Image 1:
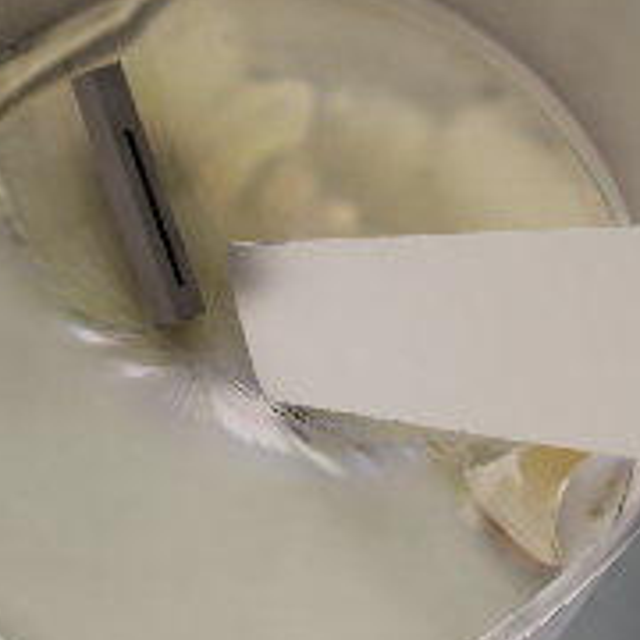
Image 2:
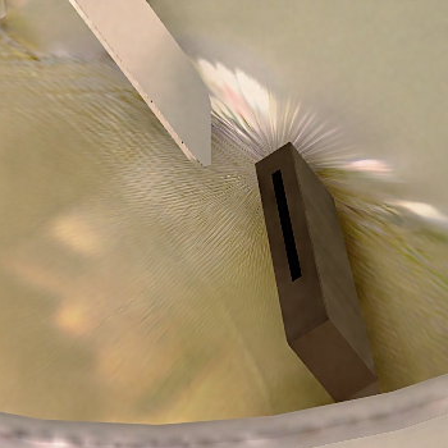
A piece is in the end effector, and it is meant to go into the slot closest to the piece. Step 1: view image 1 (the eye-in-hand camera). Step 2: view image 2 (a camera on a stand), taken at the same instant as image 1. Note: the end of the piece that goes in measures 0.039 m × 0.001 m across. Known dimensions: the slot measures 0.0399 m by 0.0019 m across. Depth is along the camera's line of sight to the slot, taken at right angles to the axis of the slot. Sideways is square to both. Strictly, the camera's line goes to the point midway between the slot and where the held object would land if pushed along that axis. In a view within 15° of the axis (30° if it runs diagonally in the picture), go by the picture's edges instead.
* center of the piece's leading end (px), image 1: (242, 321)
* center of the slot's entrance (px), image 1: (154, 208)
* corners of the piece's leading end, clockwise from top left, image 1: (223, 257), (226, 255), (261, 385), (258, 386)
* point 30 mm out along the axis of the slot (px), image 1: (203, 197)
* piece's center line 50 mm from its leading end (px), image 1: (339, 329)
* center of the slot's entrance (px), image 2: (285, 222)
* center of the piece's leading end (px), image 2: (209, 135)
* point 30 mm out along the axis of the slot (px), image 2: (190, 101)
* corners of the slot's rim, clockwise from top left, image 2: (271, 174), (279, 169), (301, 275), (292, 281)
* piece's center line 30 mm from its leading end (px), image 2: (119, 13)
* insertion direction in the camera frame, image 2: [0.54, 0.67, 0.51]
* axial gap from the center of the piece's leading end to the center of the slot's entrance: 8.2 mm
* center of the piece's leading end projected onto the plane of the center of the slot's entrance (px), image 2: (233, 165)
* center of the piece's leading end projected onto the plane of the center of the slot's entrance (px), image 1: (228, 321)

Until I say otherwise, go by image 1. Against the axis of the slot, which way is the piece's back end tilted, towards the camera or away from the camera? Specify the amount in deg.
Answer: towards, 0.6°

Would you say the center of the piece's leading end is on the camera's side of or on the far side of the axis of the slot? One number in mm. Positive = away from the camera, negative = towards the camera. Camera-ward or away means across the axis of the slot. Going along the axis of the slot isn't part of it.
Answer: +16.1

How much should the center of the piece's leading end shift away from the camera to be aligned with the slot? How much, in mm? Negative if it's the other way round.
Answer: -16.1

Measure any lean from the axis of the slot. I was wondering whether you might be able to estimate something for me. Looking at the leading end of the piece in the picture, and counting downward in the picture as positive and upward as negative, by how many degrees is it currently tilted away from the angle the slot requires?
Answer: -2.5°

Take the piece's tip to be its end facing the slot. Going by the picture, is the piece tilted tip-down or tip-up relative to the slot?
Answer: tip-up

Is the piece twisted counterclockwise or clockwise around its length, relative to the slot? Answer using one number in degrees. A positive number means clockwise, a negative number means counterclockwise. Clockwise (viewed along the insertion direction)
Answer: +3.2

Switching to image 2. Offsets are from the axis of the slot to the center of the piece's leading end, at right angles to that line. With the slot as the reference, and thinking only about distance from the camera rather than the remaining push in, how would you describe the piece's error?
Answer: Further from the camera than the target

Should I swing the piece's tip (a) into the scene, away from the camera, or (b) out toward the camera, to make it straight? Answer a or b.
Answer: a
